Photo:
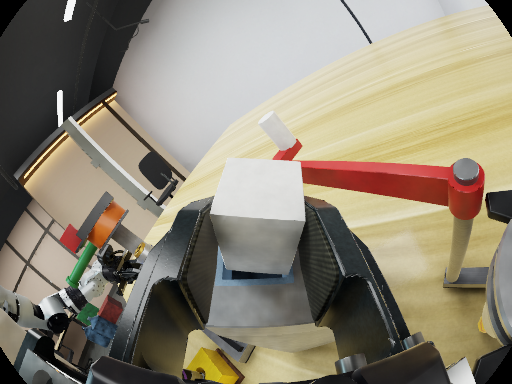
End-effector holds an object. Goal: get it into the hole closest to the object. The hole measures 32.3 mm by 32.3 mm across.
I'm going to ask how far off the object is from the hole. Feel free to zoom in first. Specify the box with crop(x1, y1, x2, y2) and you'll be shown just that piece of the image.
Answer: crop(170, 160, 350, 340)
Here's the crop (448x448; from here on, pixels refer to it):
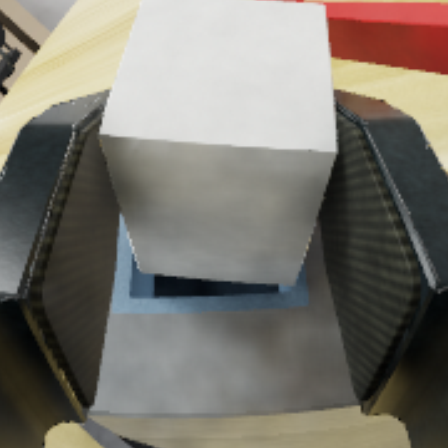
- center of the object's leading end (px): [223, 214]
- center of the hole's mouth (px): [208, 227]
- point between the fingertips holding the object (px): [215, 98]
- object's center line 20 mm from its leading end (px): [224, 160]
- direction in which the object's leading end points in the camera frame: [0.01, 0.70, 0.71]
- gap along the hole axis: 2 mm
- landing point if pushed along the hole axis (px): [224, 220]
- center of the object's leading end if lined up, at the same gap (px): [207, 222]

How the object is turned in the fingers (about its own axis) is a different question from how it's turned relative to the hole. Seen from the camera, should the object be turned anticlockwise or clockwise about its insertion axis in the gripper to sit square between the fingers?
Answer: Anticlockwise

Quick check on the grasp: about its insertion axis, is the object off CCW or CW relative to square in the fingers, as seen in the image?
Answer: CW

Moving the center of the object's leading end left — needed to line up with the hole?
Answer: yes

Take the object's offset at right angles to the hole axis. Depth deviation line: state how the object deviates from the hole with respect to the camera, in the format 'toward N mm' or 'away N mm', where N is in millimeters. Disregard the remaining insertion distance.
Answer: away 1 mm

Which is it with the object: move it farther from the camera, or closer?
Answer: Move it closer to the camera, 1 mm.

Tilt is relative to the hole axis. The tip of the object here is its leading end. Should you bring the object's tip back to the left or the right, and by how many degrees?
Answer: The right, 3°

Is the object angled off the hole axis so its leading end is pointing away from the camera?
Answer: yes

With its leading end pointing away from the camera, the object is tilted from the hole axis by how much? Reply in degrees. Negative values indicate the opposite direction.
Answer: 2

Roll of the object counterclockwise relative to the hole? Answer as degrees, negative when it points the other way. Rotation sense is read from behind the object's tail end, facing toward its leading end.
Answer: -7

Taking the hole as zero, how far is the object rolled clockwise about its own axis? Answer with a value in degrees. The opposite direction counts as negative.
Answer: 7
